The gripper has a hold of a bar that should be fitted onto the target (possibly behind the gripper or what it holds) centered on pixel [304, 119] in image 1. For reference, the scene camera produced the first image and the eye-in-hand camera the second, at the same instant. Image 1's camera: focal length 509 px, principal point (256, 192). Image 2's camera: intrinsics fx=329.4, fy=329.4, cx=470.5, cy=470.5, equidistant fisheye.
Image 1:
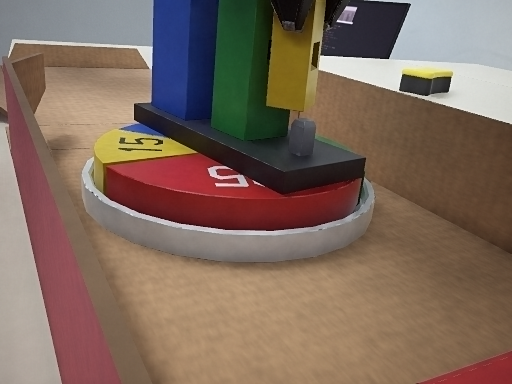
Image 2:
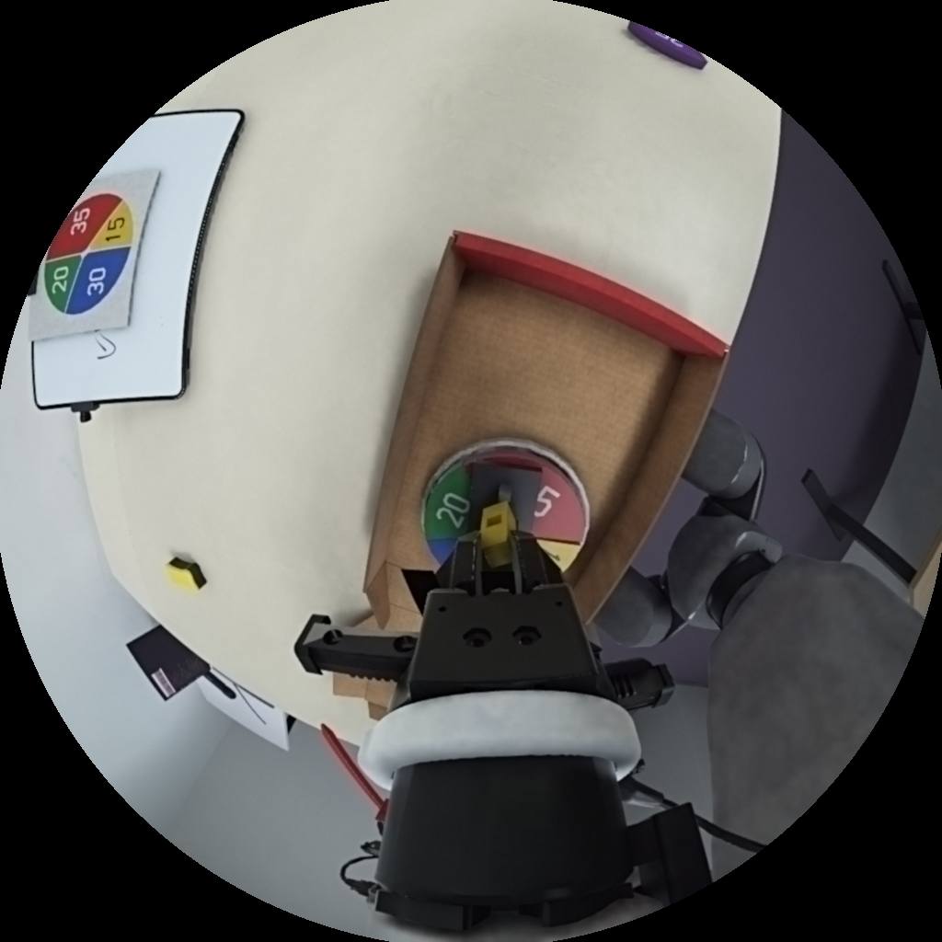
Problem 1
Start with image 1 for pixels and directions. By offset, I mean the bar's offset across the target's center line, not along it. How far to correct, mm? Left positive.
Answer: -6 mm
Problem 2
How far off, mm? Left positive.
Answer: 6 mm
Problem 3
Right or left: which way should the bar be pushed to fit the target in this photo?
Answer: It should be pushed to the right.
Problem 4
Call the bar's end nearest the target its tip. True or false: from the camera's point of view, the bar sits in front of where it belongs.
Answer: False
